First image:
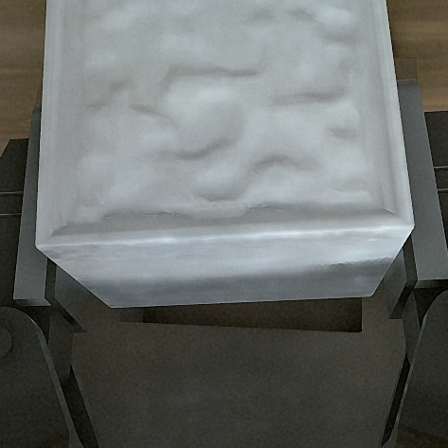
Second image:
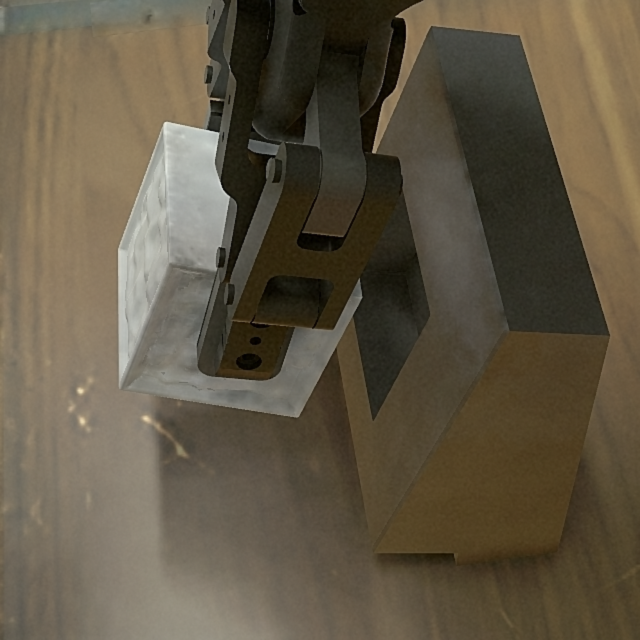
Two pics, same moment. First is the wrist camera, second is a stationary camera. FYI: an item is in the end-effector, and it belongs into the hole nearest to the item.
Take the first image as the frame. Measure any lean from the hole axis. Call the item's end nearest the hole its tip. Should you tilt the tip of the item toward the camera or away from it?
toward
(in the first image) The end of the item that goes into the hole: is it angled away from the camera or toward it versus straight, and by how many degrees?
Away from the camera, 7°
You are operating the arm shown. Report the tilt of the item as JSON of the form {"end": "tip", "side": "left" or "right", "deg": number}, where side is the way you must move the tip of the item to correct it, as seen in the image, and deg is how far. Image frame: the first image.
{"end": "tip", "side": "right", "deg": 2}
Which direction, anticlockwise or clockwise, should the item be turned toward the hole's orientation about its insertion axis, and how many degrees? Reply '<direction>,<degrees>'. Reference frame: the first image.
clockwise,6
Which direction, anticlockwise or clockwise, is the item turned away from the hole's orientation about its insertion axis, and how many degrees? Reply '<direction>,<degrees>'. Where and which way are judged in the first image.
anticlockwise,6
